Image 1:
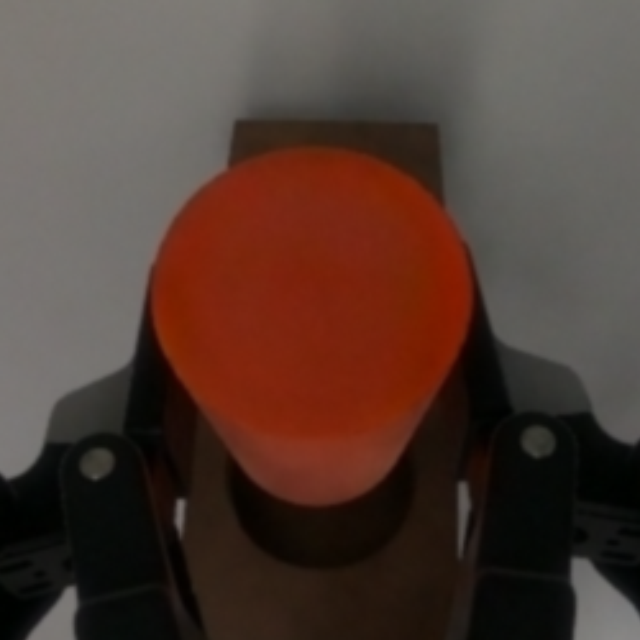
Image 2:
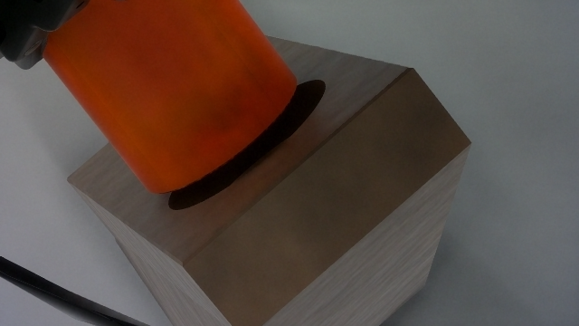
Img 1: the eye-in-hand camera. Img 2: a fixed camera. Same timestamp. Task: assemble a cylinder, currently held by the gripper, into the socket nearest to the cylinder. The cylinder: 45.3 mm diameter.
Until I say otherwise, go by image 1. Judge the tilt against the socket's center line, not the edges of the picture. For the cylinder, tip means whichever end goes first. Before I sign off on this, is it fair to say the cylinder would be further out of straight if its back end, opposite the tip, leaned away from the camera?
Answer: No
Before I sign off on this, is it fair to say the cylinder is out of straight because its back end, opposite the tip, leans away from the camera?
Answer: No
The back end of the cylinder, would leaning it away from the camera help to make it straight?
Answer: Yes
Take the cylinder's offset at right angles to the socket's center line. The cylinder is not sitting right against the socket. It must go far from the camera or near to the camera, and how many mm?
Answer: Near to the camera, by 14.5 mm.
